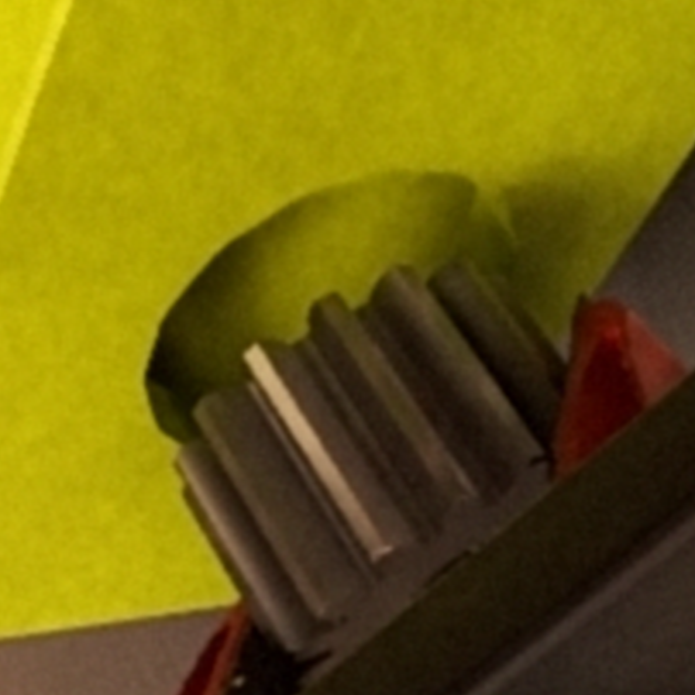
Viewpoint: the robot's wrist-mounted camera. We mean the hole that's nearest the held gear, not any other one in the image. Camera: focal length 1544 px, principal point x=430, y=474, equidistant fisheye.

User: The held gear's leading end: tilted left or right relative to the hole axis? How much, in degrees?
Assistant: 3 deg left
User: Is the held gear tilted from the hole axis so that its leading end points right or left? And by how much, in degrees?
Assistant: 3 deg left
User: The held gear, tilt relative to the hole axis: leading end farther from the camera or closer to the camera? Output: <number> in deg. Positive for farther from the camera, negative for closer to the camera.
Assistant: -7
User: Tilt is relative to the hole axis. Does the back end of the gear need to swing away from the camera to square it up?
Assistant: No
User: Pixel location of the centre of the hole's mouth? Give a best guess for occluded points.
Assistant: x=337, y=326
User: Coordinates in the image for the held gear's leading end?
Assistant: x=345, y=390
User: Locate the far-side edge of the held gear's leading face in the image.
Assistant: x=384, y=455
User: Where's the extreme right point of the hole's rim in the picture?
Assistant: x=514, y=222
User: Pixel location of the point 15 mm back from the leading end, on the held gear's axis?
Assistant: x=415, y=497
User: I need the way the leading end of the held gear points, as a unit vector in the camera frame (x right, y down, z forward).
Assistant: [-0.52, -0.77, 0.37]
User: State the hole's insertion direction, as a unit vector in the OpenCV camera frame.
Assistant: [-0.45, -0.76, 0.47]
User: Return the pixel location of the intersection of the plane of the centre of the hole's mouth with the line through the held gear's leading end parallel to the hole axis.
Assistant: x=313, y=336
